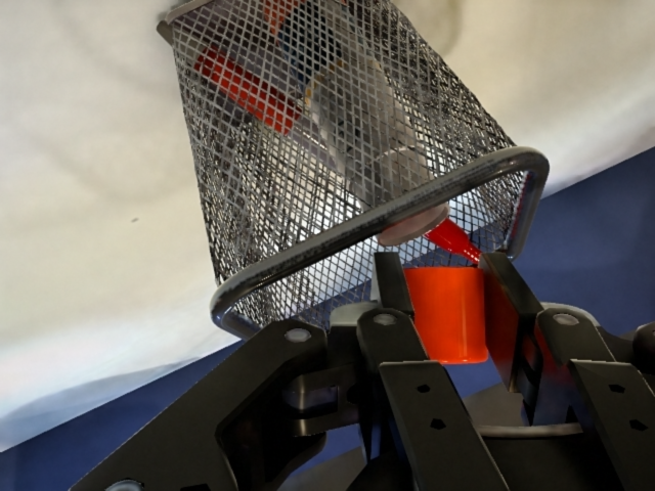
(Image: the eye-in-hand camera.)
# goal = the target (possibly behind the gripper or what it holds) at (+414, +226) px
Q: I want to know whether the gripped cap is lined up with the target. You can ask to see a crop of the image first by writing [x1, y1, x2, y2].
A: [340, 170, 590, 420]
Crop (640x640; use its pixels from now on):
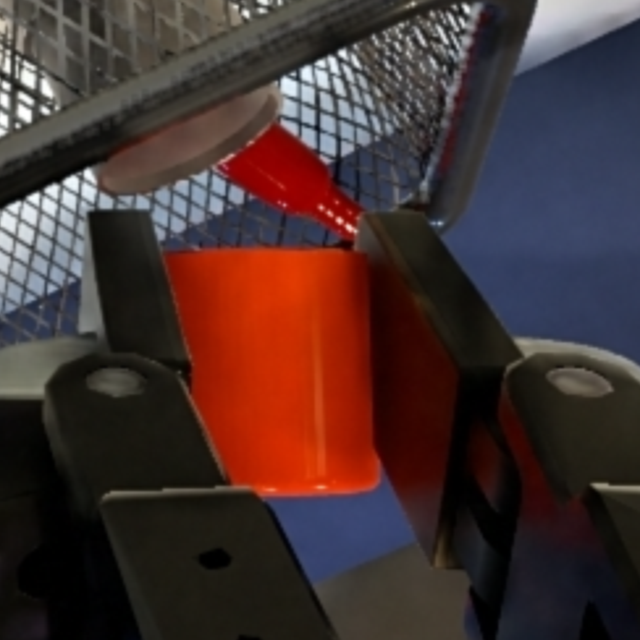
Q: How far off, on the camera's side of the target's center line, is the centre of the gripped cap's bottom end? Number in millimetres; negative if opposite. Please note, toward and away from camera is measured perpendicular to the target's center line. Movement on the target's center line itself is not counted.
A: 0.3
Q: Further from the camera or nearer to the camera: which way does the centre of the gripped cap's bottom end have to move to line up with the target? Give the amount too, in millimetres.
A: further, 0.3 mm
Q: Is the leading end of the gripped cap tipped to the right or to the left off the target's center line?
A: right
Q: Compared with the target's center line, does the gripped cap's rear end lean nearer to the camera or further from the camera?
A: further
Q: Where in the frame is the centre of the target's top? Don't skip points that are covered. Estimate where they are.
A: (191,144)
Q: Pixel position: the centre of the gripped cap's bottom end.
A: (247,258)
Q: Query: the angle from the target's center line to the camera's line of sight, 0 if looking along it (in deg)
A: 71°
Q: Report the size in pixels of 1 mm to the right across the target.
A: 8.8
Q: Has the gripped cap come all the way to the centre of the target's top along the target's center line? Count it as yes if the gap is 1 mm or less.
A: no
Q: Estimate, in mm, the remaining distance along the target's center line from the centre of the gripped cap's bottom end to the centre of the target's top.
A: 15.2 mm
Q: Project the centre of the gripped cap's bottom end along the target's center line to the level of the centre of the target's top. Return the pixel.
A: (189,144)
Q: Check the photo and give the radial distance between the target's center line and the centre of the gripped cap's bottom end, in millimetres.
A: 0.4 mm
